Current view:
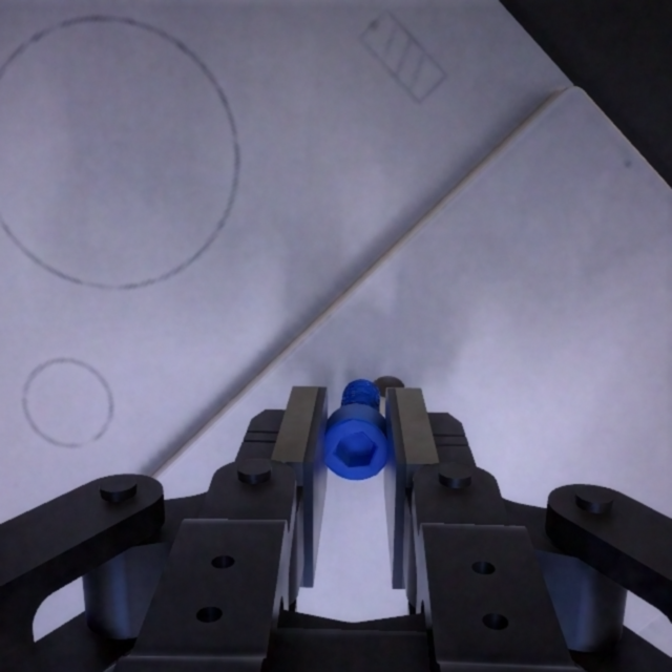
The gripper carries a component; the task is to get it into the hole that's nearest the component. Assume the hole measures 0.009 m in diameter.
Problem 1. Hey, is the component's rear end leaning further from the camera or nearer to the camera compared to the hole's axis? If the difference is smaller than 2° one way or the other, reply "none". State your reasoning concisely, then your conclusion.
If it were straight, the component would be seen about 16° from end-on
It's seen about 22° from end-on
Its rear end leans 22 - 16 = 6° further from the camera, so its leading end points nearer to the camera
Answer: Further
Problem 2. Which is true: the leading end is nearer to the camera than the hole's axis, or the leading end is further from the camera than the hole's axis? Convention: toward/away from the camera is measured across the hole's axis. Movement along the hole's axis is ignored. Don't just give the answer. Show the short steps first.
Leading end at (361, 396), hole at (387, 395)
Gap along the axis ≈ 4.6 mm
Pushed straight in, it lands at (362, 390)
Its miss has a component of 3.3 px nearer to the camera
Scale that way ≈ 4.25 px/mm
Offset = 3.3 / 4.25 = 0.8 mm
Answer: Nearer
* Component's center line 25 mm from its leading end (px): (355, 443)
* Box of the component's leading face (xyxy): [342, 378, 380, 413]
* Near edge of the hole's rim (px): (389, 376)
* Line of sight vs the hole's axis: 16°
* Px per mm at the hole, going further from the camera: 4.2
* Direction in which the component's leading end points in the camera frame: [0.08, -0.29, 0.95]
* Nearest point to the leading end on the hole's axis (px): (387, 401)
